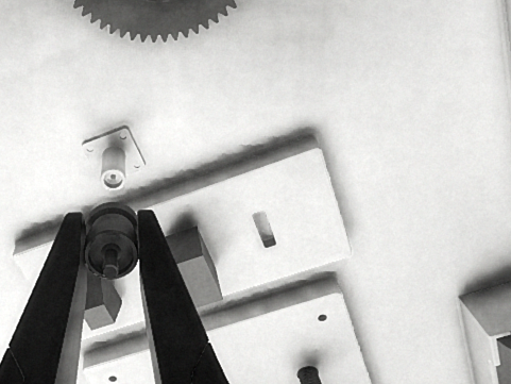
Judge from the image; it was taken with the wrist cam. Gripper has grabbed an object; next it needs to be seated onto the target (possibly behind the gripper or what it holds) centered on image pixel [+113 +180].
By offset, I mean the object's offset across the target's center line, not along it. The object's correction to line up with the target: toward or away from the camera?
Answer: Away
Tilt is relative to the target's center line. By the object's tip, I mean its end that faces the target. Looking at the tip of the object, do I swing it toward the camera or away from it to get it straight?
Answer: Toward
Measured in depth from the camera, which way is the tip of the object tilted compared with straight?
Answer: Away from the camera
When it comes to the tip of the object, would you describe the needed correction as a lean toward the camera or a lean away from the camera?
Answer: Toward
